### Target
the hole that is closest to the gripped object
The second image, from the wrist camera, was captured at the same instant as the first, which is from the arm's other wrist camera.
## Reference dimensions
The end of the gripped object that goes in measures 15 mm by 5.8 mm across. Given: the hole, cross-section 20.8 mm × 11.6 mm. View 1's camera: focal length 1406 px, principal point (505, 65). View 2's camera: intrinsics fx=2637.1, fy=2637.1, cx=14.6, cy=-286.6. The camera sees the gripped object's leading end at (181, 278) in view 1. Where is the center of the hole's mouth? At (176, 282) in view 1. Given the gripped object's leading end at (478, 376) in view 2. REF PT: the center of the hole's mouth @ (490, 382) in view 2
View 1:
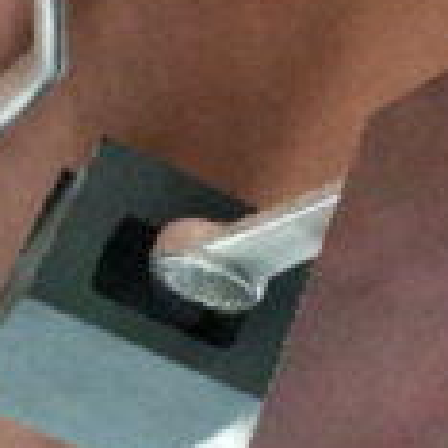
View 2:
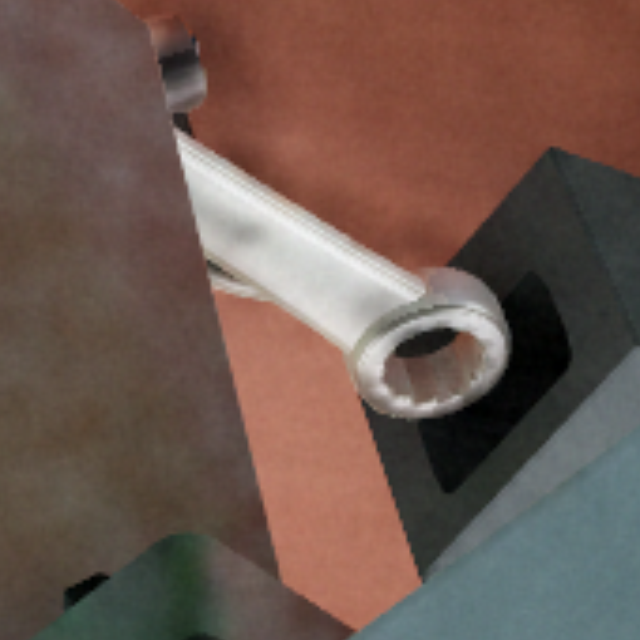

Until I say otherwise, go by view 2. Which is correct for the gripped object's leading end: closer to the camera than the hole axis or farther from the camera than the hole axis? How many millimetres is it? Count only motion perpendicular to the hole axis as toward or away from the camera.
0.0 mm
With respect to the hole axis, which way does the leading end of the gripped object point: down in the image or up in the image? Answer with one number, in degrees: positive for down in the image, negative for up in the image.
11
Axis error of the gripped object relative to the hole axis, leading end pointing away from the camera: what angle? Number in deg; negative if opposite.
7
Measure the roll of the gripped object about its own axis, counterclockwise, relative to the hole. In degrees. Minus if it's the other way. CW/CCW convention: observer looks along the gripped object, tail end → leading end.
1
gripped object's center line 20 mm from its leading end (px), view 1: (263, 244)
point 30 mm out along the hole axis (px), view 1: (251, 210)
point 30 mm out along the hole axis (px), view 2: (224, 302)
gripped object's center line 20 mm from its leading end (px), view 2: (334, 285)
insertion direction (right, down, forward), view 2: [0.85, 0.34, 0.40]
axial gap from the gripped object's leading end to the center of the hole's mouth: 1.5 mm
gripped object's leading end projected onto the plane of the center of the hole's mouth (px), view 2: (490, 380)
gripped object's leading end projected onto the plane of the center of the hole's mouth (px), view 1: (177, 281)
